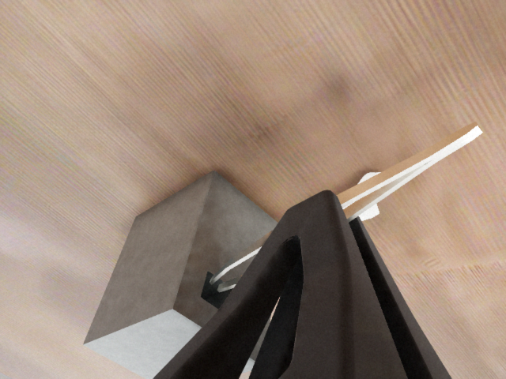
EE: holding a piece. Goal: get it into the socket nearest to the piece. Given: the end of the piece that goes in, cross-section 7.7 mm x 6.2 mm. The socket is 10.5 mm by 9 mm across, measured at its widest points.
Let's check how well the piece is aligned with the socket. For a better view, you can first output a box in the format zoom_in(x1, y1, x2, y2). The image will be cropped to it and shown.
zoom_in(160, 240, 260, 340)
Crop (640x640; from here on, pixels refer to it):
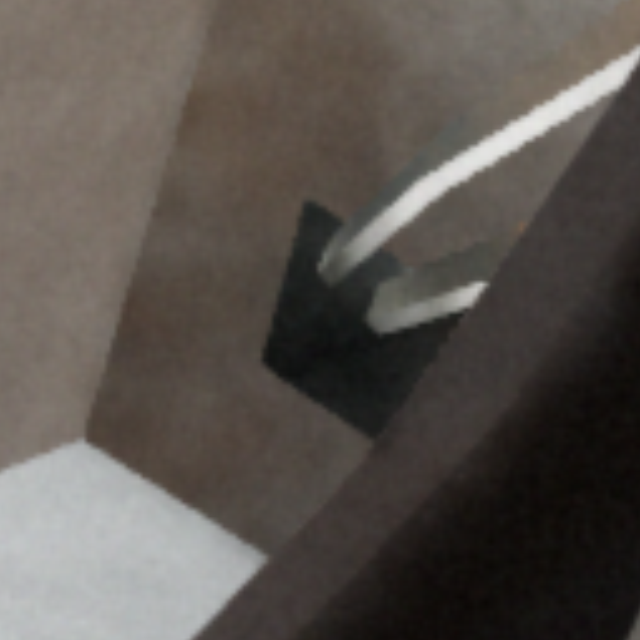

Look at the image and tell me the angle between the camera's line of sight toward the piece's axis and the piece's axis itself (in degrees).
53

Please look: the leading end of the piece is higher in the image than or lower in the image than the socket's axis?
higher

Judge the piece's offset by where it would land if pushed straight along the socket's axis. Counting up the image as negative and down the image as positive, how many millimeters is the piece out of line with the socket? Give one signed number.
-2 mm

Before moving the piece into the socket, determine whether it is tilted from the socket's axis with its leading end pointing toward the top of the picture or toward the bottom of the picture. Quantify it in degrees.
7° down

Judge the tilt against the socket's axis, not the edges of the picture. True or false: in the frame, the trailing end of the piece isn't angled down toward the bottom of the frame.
True

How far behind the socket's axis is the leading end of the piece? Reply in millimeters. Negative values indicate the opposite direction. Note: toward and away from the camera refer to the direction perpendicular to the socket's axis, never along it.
-1

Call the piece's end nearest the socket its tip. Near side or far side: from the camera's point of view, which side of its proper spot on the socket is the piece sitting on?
Near side

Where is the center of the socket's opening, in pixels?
(367, 335)

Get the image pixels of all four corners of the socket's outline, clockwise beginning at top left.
(306, 194), (467, 308), (428, 477), (260, 365)

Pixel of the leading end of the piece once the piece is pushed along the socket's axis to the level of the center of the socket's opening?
(335, 293)

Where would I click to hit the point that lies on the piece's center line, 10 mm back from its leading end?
(513, 190)

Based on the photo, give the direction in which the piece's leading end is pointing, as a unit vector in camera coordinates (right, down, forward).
[-0.72, 0.50, 0.48]

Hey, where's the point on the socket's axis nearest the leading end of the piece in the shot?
(387, 327)

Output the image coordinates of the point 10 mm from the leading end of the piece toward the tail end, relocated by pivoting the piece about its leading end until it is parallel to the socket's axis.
(510, 221)

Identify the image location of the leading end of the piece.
(356, 285)

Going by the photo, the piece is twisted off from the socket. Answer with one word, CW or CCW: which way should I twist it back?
CCW

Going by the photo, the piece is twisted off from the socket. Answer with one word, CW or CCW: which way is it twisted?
CW

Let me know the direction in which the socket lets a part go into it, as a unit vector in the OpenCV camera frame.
[-0.71, 0.38, 0.59]

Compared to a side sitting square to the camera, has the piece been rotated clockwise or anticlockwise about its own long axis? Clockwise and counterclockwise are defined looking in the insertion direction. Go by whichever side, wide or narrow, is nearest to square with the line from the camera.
anticlockwise

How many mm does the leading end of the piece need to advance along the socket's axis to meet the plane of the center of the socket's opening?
1 mm

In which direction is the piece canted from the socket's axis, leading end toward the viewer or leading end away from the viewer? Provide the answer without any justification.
toward

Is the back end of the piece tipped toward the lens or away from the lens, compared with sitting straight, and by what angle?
Away from the lens, 6°
